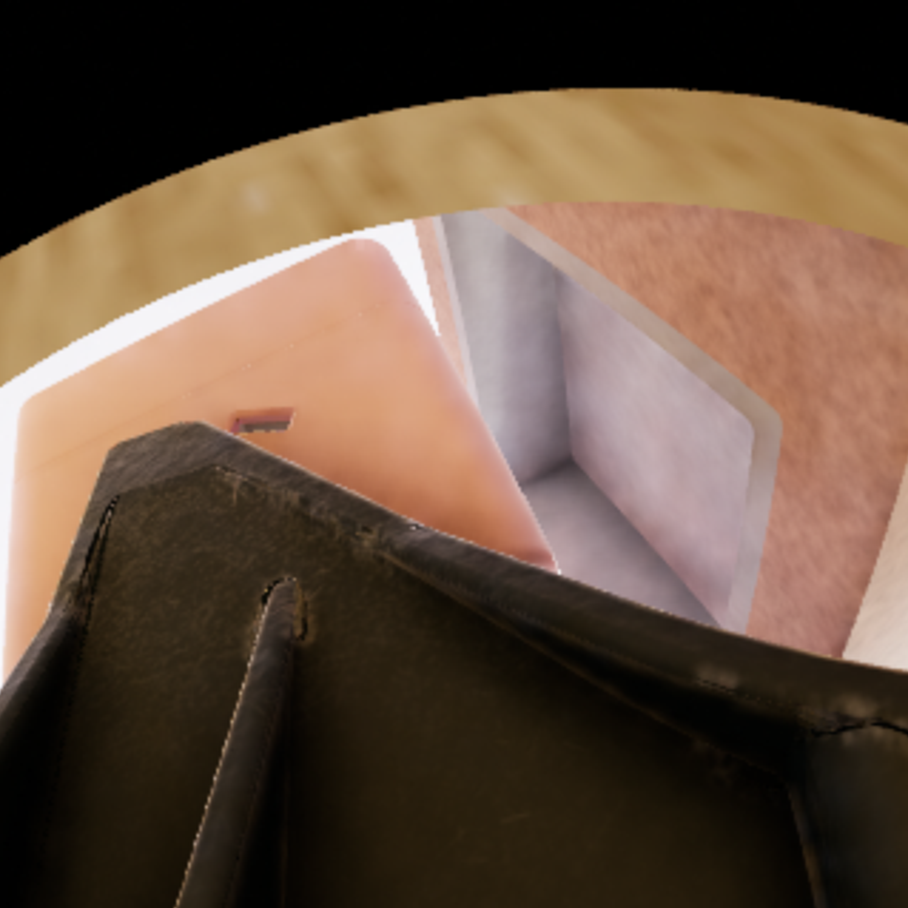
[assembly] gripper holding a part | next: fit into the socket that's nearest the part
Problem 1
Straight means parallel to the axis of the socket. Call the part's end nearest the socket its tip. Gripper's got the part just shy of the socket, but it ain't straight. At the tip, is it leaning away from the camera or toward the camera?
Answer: Toward
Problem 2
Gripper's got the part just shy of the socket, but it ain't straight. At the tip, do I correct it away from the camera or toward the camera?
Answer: Away
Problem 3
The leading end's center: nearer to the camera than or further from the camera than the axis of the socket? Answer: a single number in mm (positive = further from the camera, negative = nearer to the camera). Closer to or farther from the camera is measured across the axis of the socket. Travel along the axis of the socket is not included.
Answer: 1
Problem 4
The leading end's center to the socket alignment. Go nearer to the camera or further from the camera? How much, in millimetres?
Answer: 1 mm nearer
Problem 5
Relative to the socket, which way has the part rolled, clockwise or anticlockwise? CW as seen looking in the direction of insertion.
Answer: Clockwise
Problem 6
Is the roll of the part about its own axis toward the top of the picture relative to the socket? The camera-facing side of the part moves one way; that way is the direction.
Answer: No
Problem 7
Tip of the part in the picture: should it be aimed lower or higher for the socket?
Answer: higher
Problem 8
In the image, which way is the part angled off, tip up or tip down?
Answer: Tip down
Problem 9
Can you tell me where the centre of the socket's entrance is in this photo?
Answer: (579, 473)
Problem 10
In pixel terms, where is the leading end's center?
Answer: (506, 506)
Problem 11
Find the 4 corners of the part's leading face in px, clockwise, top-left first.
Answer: (380, 230), (554, 547), (607, 772), (482, 485)
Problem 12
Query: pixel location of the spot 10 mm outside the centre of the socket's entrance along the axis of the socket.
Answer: (517, 505)
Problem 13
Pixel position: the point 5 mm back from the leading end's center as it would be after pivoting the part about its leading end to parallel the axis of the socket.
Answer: (473, 522)
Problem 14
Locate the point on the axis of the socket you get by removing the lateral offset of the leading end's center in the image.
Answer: (508, 509)
